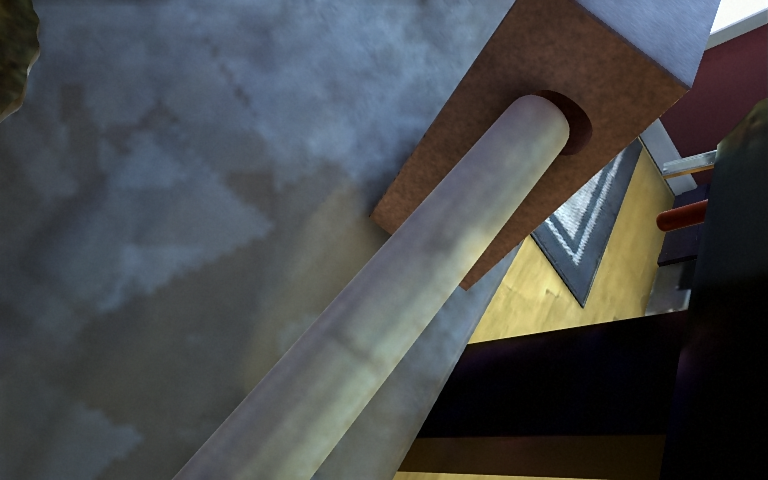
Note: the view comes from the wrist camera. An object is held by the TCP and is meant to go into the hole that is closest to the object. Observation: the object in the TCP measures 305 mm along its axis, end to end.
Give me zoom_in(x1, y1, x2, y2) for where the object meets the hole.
zoom_in(440, 0, 700, 260)
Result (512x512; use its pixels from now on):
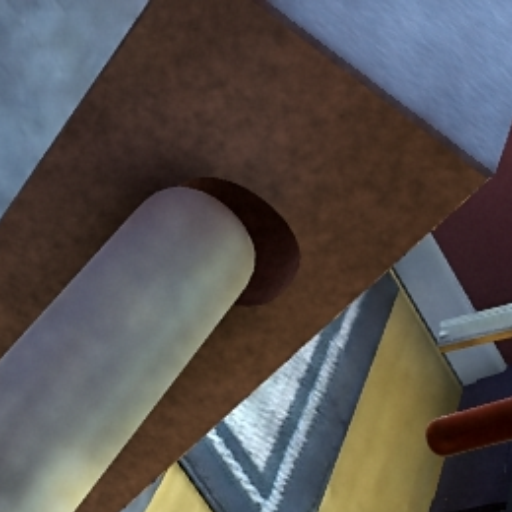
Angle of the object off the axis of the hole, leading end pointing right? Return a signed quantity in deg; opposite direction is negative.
6
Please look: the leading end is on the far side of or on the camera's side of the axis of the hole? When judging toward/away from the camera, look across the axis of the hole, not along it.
camera's side
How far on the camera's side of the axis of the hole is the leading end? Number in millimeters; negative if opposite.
1.9
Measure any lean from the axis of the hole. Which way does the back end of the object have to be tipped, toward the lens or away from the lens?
Toward the lens
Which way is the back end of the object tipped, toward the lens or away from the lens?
Away from the lens
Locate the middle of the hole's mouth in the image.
(226, 243)
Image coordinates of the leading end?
(210, 224)
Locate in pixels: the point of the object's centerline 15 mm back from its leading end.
(126, 326)
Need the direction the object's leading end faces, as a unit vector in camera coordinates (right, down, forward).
[0.58, -0.64, 0.51]
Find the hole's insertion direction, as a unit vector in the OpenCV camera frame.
[0.47, -0.62, 0.63]
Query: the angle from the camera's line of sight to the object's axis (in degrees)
42
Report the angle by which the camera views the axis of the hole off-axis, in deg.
34
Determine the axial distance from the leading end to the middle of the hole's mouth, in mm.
1.4
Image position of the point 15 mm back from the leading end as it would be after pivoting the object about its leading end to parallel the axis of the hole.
(151, 320)
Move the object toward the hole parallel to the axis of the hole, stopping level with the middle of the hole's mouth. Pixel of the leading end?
(215, 215)
